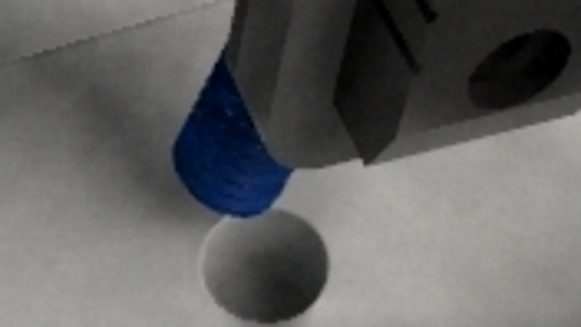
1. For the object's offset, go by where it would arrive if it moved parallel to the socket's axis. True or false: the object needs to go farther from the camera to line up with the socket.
False

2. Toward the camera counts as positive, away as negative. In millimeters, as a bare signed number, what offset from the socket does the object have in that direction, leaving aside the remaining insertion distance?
-3.4

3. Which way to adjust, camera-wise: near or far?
Near.

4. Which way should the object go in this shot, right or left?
It should go right.

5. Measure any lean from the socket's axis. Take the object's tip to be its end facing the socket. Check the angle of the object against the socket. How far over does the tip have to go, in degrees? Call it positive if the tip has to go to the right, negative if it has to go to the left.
+18°

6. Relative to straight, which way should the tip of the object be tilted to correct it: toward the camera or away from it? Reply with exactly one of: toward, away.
away
